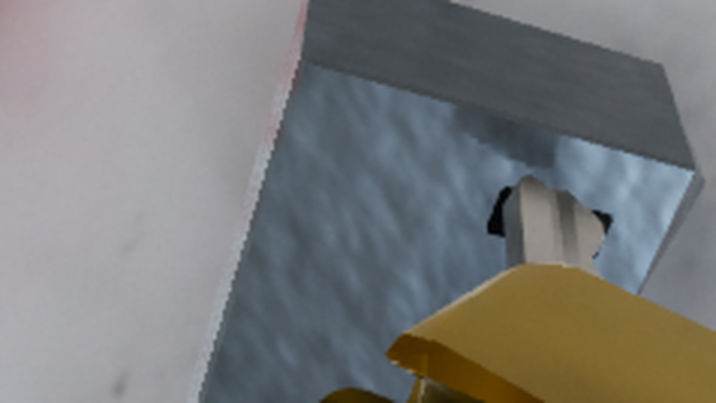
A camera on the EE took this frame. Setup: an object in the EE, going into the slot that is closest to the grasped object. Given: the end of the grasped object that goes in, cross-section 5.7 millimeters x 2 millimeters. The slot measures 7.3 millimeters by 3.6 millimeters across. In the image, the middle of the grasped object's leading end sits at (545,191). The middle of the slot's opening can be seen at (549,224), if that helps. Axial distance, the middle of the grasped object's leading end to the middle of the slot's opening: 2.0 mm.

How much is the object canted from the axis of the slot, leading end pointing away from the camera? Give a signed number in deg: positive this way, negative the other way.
0
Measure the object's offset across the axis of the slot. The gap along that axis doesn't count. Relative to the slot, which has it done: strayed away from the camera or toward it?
toward
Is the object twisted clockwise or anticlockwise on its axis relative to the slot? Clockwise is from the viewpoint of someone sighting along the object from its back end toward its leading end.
Clockwise
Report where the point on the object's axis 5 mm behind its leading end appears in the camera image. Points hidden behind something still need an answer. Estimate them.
(551,237)
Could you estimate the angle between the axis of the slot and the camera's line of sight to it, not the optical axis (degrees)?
33 degrees
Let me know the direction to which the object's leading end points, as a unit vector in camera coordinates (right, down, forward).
[-0.08, -0.55, 0.83]
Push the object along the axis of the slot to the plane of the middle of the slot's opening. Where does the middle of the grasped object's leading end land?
(542,173)
